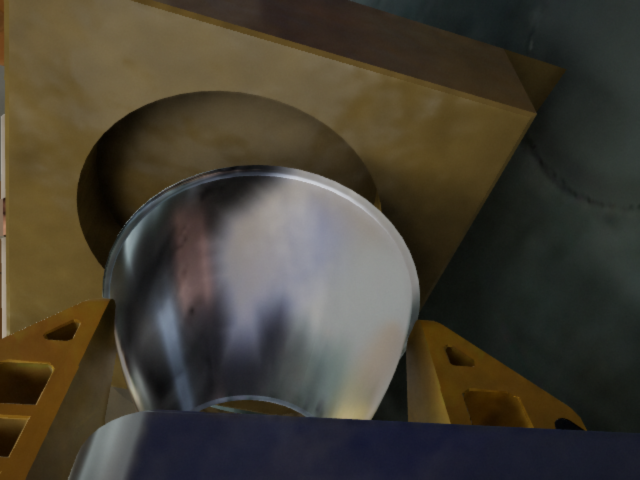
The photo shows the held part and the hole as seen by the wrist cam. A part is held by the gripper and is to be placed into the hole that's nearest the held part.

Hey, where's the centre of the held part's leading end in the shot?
(263, 307)

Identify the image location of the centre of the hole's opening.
(231, 228)

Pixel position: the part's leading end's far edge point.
(246, 418)

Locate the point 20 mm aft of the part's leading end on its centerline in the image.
(258, 364)

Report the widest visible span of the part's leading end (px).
315

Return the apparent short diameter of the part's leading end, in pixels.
254

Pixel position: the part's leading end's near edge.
(284, 166)

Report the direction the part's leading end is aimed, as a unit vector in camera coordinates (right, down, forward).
[-0.02, -0.51, 0.86]

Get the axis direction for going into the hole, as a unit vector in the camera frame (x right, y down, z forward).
[0.00, -0.65, 0.76]

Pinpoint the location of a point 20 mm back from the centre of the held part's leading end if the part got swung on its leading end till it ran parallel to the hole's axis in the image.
(256, 374)

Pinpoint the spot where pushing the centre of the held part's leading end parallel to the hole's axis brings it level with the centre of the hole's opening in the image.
(267, 257)

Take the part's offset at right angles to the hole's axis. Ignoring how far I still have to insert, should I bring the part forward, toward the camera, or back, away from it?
I should bring it forward.

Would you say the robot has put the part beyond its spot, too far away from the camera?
Yes

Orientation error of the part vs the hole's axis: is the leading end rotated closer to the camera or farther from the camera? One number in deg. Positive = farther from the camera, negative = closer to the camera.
9.4

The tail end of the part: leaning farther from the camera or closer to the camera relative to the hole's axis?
Closer

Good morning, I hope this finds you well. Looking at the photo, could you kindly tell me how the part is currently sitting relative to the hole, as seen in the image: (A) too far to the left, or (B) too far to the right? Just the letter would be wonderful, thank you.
B

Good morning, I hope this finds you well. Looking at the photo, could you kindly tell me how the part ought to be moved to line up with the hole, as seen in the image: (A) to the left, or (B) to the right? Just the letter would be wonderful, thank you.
A
